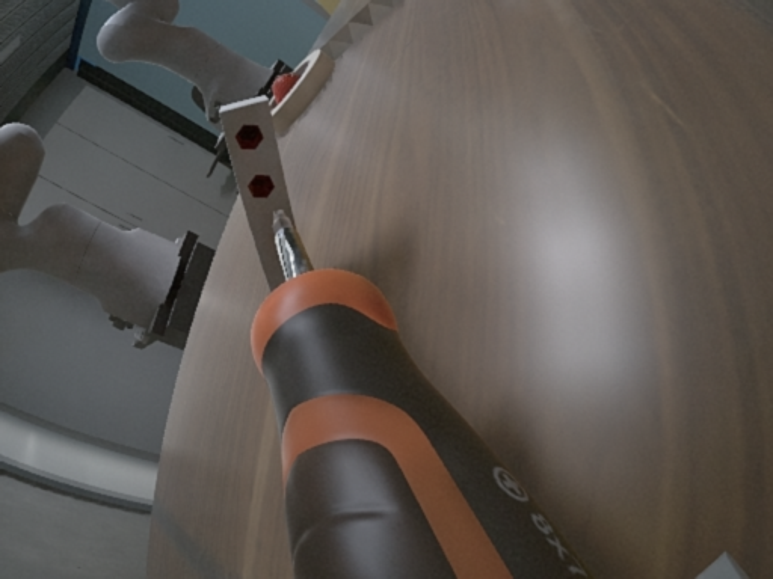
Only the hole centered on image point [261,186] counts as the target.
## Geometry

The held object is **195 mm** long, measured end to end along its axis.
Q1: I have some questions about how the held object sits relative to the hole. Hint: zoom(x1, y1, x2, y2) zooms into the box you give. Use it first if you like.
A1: zoom(200, 130, 360, 290)
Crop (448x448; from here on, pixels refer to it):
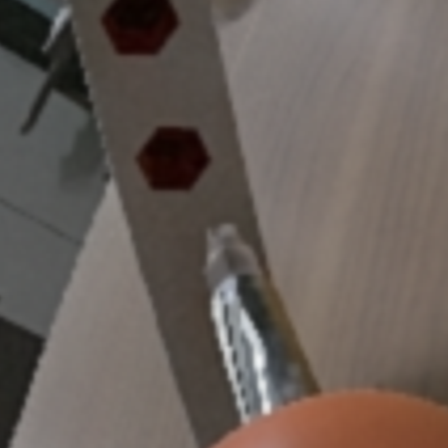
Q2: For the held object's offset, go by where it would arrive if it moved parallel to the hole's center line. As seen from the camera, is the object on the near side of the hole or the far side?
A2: far
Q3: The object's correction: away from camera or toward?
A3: Toward the camera.
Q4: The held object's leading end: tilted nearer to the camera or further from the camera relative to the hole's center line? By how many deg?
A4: further, 1 degree
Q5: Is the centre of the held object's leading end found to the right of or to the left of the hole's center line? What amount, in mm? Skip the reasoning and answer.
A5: right, 3.7 mm
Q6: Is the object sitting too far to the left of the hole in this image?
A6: No
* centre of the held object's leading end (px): (220, 232)
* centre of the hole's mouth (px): (173, 159)
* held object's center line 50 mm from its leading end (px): (284, 410)
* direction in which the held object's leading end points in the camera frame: [-0.37, -0.53, 0.76]
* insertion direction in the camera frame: [-0.36, -0.55, 0.75]
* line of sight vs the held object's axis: 22 degrees
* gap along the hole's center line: 12.9 mm
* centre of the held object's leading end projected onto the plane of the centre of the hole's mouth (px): (210, 200)
